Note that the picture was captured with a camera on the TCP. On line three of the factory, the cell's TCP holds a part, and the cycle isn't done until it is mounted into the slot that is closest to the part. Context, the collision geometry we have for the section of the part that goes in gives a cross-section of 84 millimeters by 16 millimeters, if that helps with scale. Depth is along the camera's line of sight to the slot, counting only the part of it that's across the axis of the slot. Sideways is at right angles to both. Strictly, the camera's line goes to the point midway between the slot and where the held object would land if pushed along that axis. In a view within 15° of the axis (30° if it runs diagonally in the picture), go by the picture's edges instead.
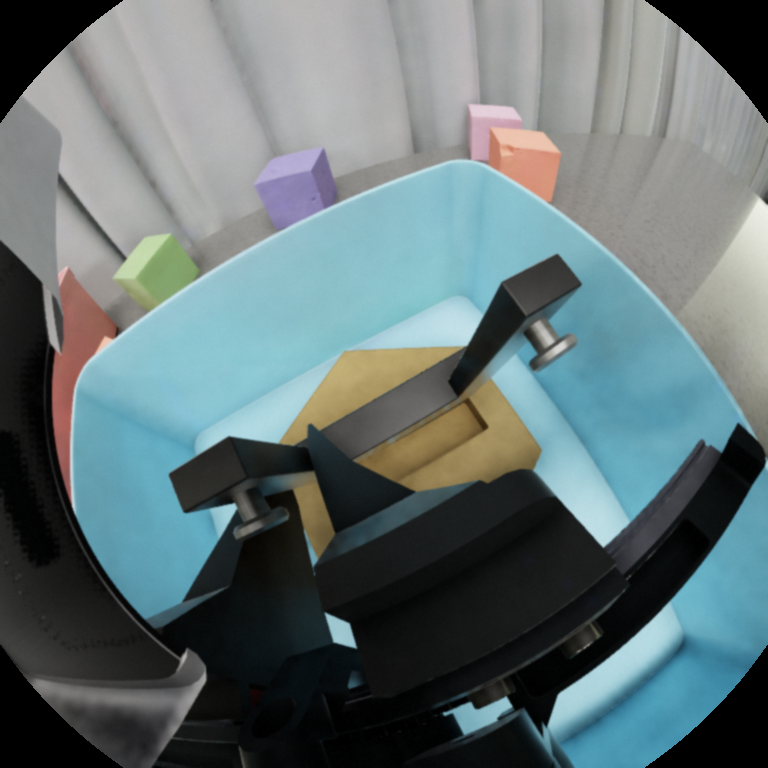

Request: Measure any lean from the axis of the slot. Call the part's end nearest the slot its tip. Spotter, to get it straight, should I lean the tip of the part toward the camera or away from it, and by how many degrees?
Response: Toward the camera, 14°
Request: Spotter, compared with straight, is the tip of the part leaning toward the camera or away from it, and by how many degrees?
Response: Away from the camera, 14°
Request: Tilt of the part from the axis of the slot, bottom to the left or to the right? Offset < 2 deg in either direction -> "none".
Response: none
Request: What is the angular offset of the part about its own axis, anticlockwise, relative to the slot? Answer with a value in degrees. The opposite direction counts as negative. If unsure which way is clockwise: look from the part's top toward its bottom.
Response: 1
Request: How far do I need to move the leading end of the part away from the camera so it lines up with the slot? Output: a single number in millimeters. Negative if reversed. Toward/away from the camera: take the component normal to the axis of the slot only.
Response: -13.1
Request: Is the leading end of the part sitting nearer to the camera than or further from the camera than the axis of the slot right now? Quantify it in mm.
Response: 13.1 mm further
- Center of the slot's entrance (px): (402, 454)
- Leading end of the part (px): (391, 424)
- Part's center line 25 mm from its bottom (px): (389, 417)
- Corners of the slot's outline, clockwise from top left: (315, 477), (466, 394), (489, 427), (332, 514)
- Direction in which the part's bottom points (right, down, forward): [0.06, 0.23, 0.97]
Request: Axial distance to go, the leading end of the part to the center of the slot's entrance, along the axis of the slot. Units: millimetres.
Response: Can't tell exactly when looking along the axis: about 0 to 15 mm. A side view would settle it.
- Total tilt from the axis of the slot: 14 deg
